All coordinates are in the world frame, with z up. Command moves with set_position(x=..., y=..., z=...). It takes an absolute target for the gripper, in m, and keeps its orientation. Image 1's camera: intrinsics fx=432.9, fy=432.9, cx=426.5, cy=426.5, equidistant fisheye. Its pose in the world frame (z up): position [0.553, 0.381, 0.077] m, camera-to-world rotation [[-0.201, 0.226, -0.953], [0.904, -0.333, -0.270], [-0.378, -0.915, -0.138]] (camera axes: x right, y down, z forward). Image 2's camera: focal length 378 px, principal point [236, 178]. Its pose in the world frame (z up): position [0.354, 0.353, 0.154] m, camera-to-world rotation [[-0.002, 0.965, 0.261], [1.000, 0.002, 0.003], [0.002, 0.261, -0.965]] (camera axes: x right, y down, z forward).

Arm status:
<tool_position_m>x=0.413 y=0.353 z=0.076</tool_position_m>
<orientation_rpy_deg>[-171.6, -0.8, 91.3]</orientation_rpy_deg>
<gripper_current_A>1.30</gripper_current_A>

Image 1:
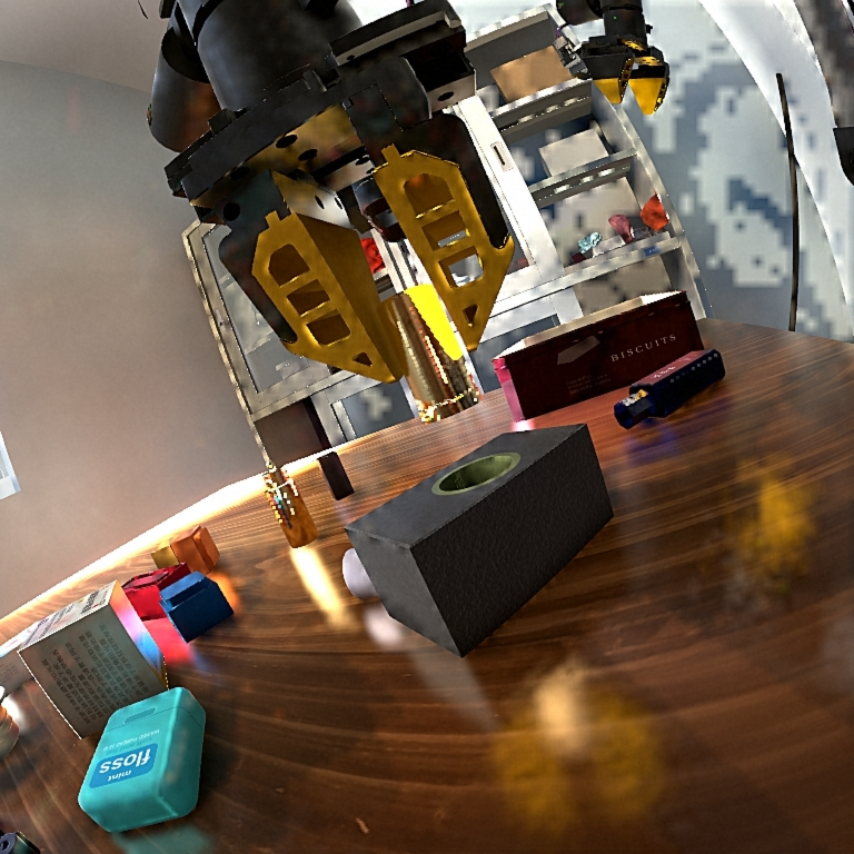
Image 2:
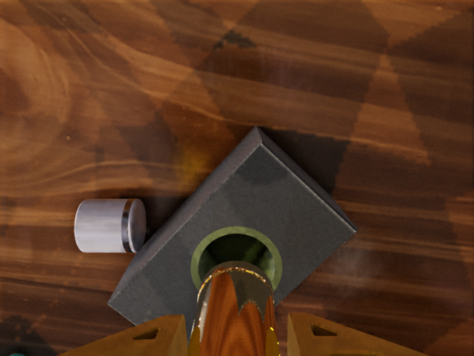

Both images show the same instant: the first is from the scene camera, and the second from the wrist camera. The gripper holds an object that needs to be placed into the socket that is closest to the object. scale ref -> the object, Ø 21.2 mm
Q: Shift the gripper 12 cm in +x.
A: set_position(x=0.533, y=0.353, z=0.076)
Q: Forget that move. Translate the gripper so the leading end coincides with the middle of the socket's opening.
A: set_position(x=0.417, y=0.353, z=0.055)
